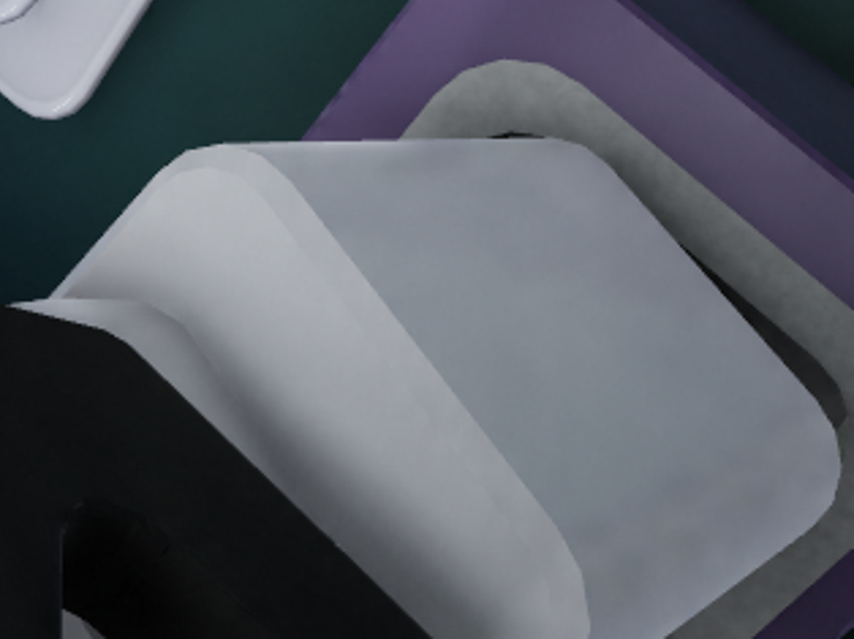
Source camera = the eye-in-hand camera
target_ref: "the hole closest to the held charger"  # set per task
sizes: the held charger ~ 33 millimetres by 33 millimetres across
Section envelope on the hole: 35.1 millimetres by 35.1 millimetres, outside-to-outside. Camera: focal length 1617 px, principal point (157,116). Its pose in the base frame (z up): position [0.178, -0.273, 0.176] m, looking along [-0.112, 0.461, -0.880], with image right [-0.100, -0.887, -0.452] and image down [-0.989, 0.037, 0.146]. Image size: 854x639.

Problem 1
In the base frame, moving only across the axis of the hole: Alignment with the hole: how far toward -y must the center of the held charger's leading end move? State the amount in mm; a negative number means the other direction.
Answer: -1.9
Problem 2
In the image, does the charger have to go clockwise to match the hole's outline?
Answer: No.
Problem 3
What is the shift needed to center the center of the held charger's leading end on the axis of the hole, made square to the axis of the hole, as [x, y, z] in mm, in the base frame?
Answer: [-1.3, 1.9, 0.0]
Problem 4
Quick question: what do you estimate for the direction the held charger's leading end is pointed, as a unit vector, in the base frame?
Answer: [-0.15, -0.17, -0.97]
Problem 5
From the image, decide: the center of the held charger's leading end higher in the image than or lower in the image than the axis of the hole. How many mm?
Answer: 1.5 mm higher
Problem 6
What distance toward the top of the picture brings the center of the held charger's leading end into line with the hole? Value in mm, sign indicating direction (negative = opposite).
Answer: -1.5
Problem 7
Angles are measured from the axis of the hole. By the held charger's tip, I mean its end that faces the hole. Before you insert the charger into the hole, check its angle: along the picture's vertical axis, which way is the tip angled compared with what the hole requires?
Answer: Down
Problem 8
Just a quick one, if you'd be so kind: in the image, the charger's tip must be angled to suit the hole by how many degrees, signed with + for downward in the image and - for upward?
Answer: -8°
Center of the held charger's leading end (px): (547,419)
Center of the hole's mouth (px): (539,414)
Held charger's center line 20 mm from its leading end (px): (418,465)
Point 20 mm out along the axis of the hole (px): (466,507)
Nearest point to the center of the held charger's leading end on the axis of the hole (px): (523,435)
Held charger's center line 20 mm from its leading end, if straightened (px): (471,518)
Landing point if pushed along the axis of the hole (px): (563,398)
